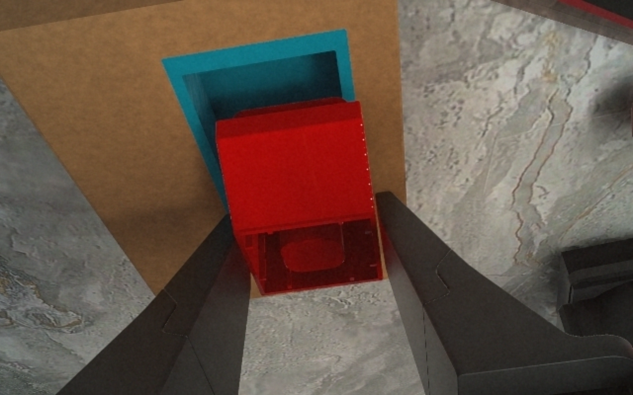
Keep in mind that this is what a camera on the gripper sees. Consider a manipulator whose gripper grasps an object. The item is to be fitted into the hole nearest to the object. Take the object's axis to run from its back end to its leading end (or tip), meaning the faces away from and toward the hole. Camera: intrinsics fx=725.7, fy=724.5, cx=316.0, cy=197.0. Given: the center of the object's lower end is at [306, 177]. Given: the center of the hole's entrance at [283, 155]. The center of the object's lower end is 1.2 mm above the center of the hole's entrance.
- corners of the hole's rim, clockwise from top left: [181, 75], [335, 50], [360, 215], [245, 232]
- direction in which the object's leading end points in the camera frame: [-0.08, -0.83, 0.56]
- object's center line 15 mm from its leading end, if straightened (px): [312, 226]
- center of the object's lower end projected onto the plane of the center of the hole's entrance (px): [306, 173]
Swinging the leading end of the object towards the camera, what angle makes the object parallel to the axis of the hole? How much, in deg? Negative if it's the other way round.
0
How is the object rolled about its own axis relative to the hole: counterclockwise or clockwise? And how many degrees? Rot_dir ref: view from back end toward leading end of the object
0°
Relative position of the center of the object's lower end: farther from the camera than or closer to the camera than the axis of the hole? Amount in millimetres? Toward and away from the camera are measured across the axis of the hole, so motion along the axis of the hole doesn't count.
8.4 mm farther
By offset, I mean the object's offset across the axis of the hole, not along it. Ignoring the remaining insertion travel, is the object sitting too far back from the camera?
Yes.
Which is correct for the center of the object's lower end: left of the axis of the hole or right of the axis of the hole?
right
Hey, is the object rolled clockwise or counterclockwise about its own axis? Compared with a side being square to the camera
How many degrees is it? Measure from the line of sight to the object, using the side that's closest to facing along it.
5° counterclockwise
